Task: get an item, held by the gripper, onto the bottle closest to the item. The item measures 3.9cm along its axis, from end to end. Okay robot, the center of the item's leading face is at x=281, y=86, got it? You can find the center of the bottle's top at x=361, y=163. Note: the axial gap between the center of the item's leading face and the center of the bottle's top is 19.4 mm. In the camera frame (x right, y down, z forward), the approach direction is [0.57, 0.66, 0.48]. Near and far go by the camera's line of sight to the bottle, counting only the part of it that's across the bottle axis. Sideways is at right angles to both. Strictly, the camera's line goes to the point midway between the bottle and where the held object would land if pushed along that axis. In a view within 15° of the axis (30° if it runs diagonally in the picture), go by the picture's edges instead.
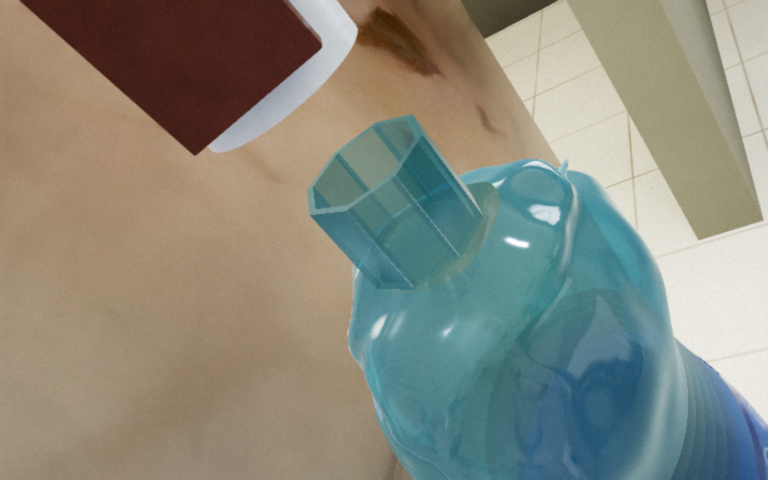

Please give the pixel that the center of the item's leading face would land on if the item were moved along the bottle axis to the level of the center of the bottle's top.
x=352, y=170
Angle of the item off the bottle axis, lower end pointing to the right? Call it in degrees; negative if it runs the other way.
0
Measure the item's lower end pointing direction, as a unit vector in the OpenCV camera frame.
[0.58, 0.66, 0.47]
